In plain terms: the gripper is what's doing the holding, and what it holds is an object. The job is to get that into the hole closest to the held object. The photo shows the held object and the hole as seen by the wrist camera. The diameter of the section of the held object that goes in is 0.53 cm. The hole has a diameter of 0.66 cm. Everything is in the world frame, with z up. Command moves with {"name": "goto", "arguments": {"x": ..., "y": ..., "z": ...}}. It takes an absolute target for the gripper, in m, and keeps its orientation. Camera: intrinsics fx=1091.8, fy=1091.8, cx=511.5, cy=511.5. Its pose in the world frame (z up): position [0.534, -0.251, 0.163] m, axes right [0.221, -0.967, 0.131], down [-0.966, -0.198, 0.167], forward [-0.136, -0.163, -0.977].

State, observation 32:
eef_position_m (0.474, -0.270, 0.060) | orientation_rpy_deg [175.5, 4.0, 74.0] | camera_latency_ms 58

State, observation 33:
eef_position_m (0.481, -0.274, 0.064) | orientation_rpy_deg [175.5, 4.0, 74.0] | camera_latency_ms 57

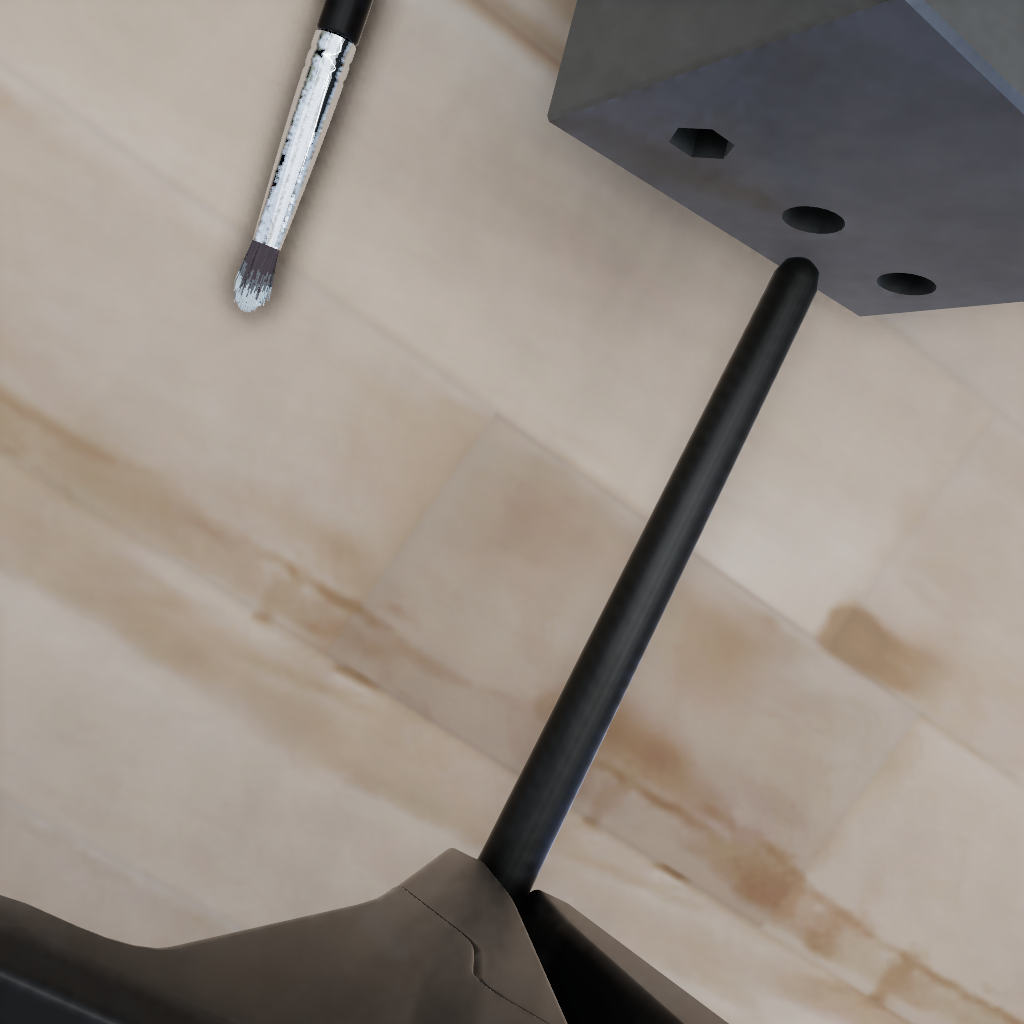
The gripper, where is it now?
(0.481, -0.274, 0.064)

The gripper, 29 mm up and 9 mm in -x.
{"name": "goto", "arguments": {"x": 0.472, "y": -0.274, "z": 0.093}}

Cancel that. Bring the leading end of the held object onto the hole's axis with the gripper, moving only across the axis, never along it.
{"name": "goto", "arguments": {"x": 0.481, "y": -0.274, "z": 0.064}}

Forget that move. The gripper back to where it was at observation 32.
{"name": "goto", "arguments": {"x": 0.474, "y": -0.270, "z": 0.060}}
